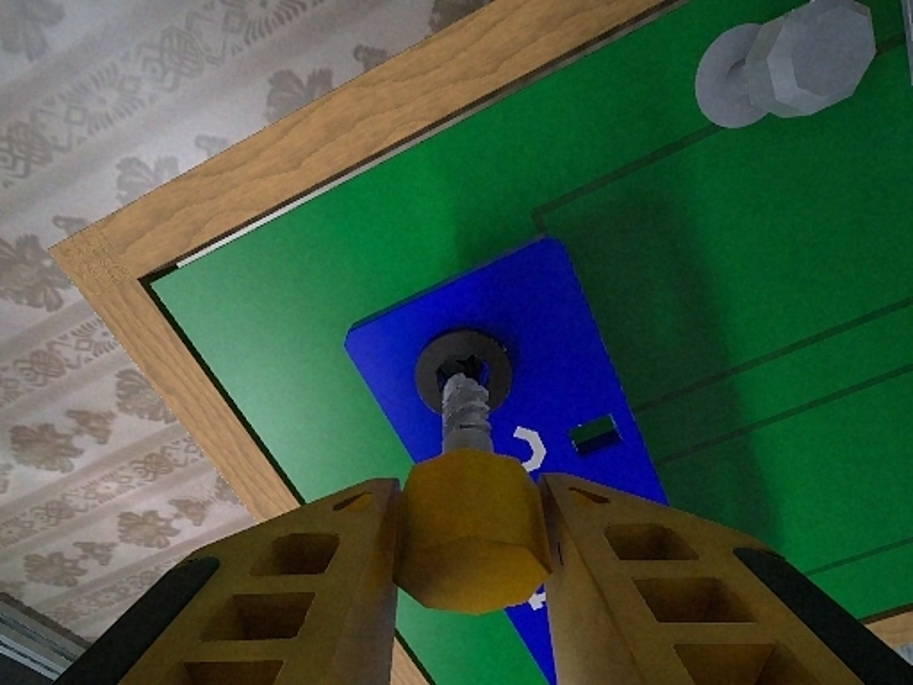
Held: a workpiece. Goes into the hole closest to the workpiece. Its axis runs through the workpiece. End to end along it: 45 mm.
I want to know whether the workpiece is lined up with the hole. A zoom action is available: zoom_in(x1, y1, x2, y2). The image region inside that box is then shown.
zoom_in(350, 340, 570, 560)
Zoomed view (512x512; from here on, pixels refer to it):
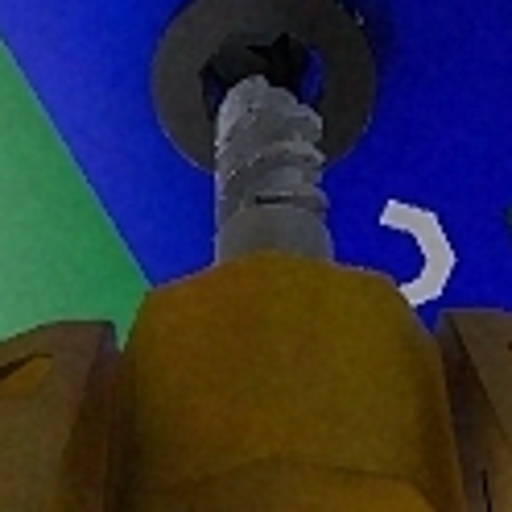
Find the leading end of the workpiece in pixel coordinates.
(267, 107)
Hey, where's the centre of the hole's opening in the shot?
(264, 86)
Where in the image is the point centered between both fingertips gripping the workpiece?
(281, 363)
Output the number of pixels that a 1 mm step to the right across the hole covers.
9.5
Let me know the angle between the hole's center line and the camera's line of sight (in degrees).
25
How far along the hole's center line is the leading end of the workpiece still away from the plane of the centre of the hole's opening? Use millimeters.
5.6 mm
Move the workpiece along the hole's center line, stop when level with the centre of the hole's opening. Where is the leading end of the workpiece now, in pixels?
(266, 83)
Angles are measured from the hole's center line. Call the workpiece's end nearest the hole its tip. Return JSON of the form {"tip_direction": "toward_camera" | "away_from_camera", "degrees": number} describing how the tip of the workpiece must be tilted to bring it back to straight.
{"tip_direction": "away_from_camera", "degrees": 17}
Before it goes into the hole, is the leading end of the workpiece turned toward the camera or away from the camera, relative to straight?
toward
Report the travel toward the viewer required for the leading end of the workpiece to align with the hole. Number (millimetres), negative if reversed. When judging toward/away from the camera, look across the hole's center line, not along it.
-0.4
